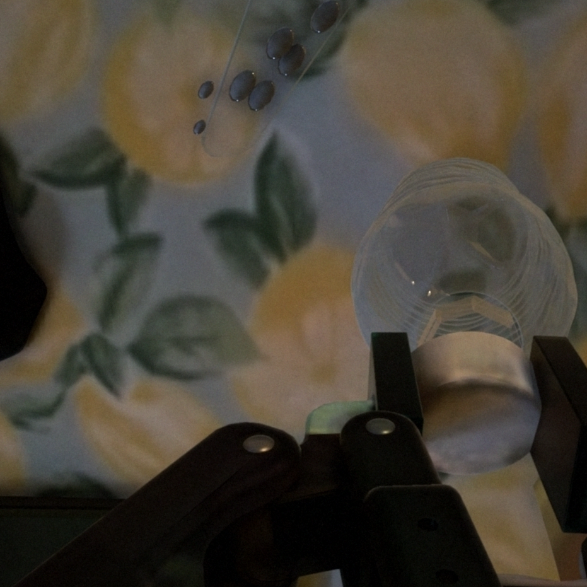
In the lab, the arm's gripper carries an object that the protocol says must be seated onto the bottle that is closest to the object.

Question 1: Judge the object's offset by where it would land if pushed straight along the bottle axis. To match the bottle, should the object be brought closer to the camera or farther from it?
Closer
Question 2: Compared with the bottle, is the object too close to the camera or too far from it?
Too far
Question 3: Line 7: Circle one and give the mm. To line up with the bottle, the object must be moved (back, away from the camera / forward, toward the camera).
Forward, toward the camera, 1.7 mm
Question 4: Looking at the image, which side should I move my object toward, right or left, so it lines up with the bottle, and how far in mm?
Right, 2.1 mm
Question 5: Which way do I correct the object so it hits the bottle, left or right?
right
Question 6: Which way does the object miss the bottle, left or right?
left
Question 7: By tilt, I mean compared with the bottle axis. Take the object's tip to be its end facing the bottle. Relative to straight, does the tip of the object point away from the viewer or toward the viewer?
toward
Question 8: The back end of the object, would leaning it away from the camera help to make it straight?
No
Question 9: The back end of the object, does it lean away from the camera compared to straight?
Yes
